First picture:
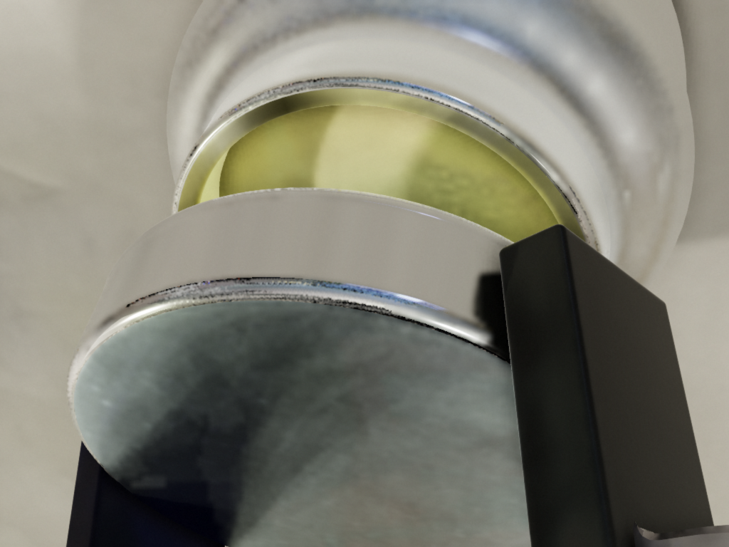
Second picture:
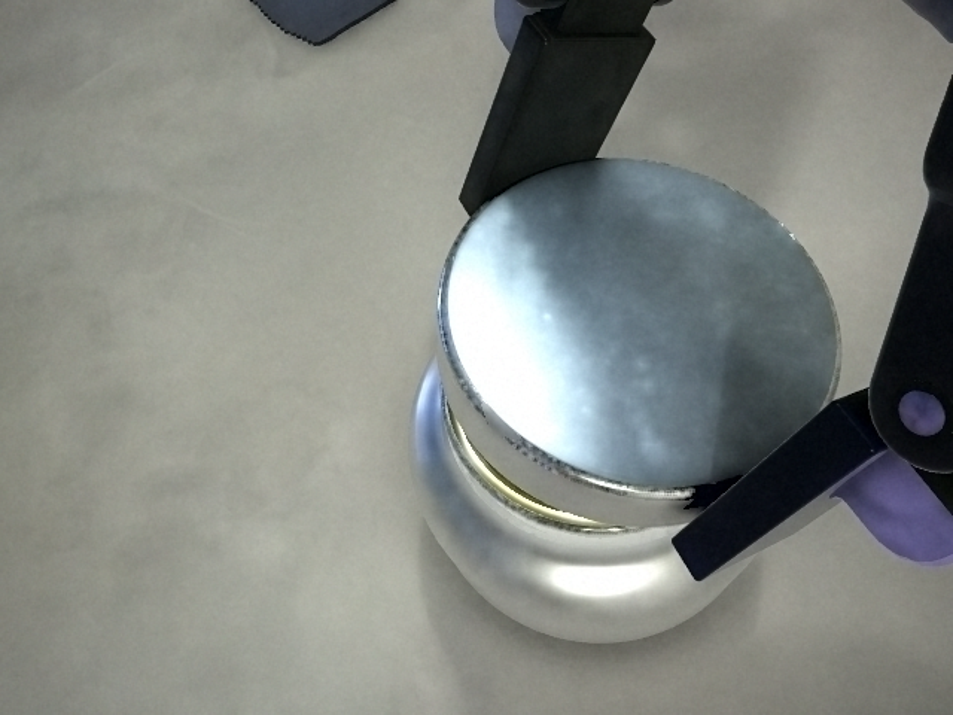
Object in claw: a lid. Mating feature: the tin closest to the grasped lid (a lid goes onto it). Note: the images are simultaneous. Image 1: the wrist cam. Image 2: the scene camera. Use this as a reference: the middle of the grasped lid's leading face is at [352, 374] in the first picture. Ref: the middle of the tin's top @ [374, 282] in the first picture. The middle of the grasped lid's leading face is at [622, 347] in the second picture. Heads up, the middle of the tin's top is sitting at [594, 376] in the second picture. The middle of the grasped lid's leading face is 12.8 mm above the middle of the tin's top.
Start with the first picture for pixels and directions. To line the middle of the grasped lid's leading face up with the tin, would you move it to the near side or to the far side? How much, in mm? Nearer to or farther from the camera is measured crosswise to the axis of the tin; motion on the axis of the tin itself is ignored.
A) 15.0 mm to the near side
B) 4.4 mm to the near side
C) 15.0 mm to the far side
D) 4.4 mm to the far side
B

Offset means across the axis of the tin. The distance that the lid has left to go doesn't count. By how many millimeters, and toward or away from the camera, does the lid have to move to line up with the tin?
4.4 mm toward the camera.

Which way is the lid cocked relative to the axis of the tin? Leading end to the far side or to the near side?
near side

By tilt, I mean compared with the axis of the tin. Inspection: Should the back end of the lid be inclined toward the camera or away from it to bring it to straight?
The back end should be inclined 8° toward the camera.

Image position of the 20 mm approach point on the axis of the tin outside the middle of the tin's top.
[334, 390]

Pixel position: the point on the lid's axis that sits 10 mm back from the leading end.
[338, 444]

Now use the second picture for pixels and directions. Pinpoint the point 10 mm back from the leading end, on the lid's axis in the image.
[635, 314]

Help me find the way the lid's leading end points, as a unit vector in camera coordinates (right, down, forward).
[-0.05, 0.50, 0.87]

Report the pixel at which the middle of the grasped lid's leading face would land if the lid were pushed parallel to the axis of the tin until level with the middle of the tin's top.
[619, 379]

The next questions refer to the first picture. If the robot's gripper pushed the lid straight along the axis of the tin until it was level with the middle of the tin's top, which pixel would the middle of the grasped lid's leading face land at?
[376, 308]
